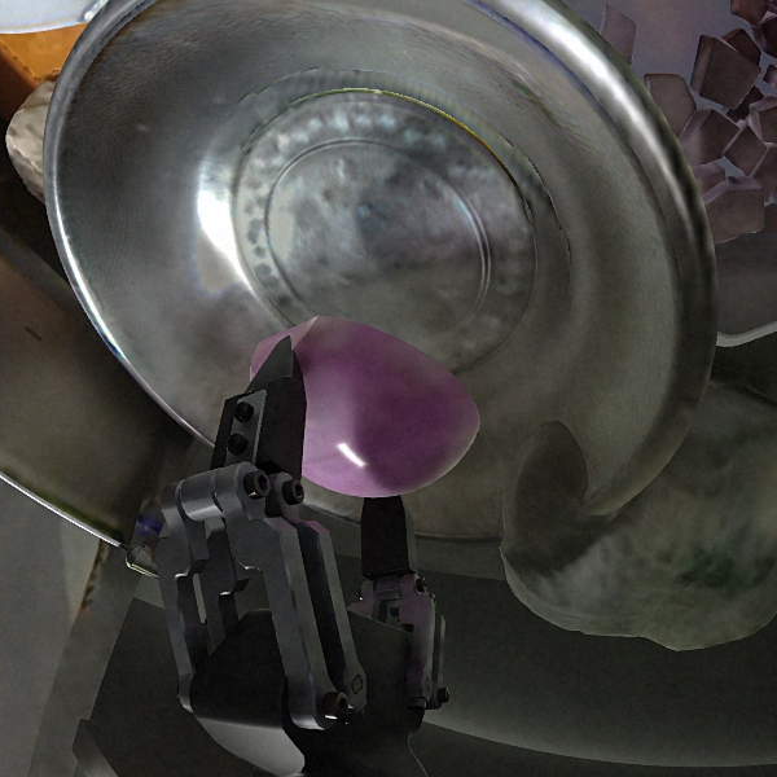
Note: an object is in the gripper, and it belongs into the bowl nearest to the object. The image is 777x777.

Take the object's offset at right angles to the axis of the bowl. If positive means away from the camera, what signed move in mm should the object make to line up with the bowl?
+17 mm

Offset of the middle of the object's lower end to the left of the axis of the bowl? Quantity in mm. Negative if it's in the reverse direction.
-39

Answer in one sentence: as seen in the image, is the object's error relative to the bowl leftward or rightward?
Its error is rightward.

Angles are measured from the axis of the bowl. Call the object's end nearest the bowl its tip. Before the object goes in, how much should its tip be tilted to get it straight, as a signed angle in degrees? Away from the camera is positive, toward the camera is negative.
+6°

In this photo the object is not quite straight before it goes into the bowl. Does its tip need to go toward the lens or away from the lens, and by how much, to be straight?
Away from the lens, 6°

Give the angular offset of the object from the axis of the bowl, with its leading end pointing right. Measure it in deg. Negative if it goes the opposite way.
+6

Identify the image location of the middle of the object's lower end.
(362, 393)

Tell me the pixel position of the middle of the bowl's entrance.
(294, 321)

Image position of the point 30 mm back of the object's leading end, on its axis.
(328, 459)

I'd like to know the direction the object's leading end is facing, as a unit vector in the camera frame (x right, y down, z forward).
[0.42, -0.82, 0.39]

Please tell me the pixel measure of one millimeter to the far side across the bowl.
1.3

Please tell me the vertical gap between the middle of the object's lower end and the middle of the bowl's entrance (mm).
31 mm

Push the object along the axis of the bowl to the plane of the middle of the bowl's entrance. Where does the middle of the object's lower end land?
(384, 337)

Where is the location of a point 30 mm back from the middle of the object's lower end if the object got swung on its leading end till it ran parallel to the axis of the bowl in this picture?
(337, 461)

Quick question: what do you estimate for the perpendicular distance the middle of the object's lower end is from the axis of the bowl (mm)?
43 mm
